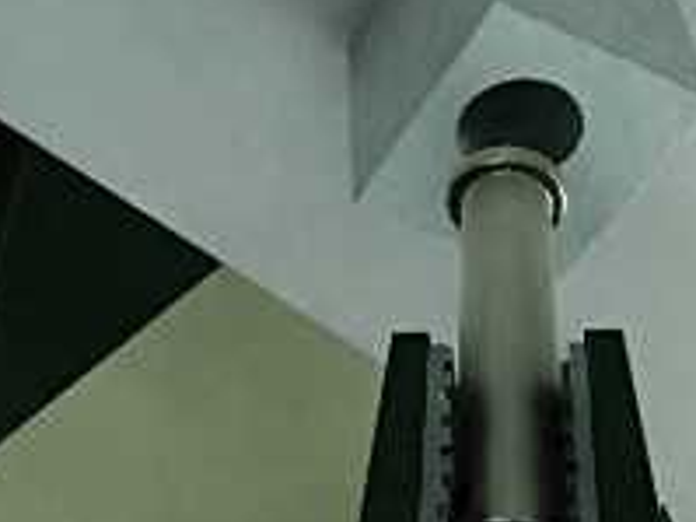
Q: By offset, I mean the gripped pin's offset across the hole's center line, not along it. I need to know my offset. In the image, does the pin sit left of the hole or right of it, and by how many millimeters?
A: Left of it, 4.0 mm

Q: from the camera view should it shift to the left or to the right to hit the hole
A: to the right

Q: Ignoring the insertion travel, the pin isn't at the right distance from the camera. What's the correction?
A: Move it farther from the camera.

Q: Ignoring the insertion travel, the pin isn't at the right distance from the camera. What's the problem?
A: It's too close to the camera.

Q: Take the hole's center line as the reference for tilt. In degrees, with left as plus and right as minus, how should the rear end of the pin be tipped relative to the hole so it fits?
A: -6°

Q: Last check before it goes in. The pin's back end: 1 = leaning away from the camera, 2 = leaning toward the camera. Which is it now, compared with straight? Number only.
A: 2

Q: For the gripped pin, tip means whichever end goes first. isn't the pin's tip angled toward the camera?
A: no

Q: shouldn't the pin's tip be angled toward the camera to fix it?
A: yes
